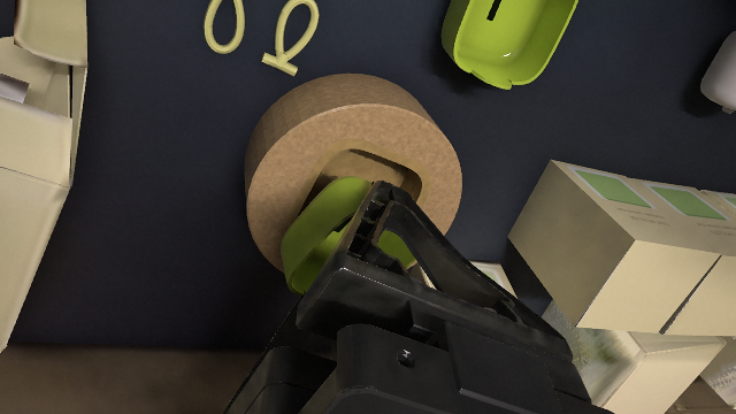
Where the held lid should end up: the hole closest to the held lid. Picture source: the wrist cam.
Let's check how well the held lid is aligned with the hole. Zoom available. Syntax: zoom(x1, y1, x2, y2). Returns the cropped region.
zoom(220, 80, 500, 360)
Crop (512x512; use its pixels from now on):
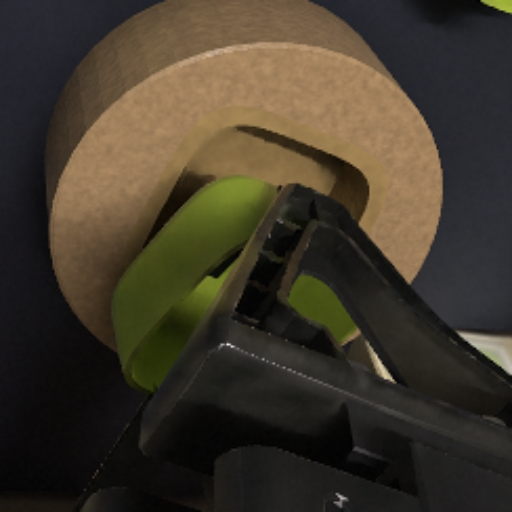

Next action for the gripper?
Swing the held lid's back end 3° left and 11° towards the camera, pivoting on its leading end. Roll it 10° counterclockwise, as seen from its back end. Move the held lid 7.9 mm right and 6.2 mm away from the camera. Then push it straight in.
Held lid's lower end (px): (224, 256)
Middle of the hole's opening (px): (254, 231)
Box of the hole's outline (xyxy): [138, 125, 368, 322]
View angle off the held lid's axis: 49°
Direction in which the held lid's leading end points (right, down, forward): [-0.33, -0.67, 0.66]
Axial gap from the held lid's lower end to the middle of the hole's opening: 13.0 mm
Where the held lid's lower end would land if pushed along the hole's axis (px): (213, 222)
